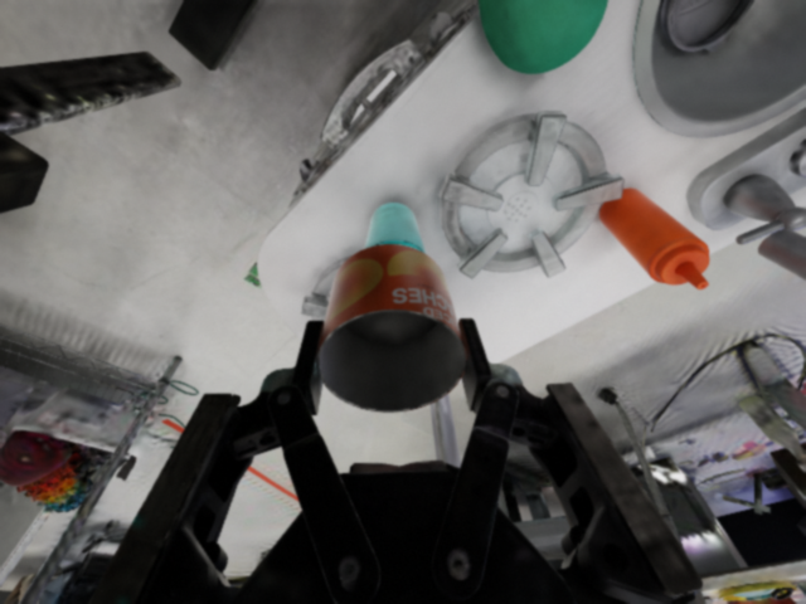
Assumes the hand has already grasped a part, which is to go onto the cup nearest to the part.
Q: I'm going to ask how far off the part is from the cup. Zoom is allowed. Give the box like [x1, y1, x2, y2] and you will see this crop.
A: [250, 140, 570, 460]
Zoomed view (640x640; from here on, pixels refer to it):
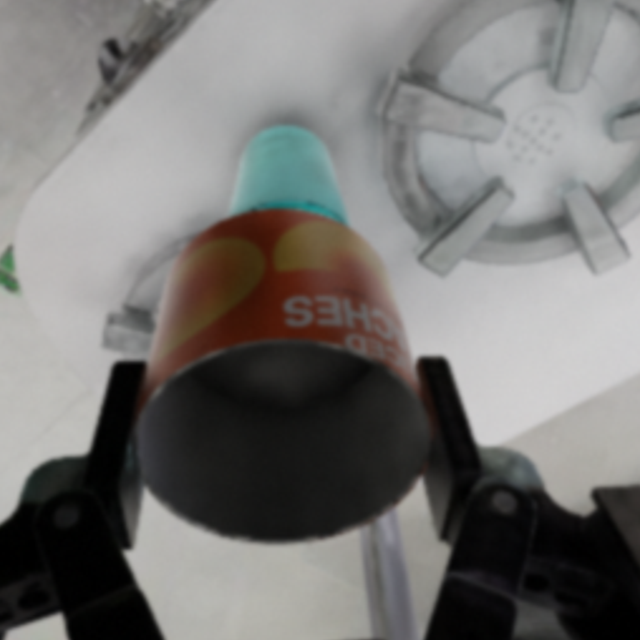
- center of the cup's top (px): [289, 261]
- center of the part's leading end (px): [279, 308]
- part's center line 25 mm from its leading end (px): [281, 365]
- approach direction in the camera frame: [-0.04, -0.65, 0.76]
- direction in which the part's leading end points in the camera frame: [-0.05, -0.60, 0.80]
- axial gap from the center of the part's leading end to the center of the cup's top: 41 mm
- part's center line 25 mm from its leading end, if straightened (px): [279, 370]
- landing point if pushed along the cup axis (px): [278, 230]
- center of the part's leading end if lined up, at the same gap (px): [291, 342]
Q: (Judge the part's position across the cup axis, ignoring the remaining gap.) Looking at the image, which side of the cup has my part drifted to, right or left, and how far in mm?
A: Left, 3 mm
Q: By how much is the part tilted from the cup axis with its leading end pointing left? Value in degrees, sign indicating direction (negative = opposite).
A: 1
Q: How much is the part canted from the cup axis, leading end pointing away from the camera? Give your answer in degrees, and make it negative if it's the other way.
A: 4
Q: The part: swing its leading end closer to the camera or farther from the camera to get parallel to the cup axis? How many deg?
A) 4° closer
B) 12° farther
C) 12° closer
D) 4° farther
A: A
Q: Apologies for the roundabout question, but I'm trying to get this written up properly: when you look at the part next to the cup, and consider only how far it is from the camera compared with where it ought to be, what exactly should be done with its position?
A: Move it farther from the camera
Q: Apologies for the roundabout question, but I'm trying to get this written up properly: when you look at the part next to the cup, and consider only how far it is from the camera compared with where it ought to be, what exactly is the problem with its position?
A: It's too close to the camera
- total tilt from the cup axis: 4°
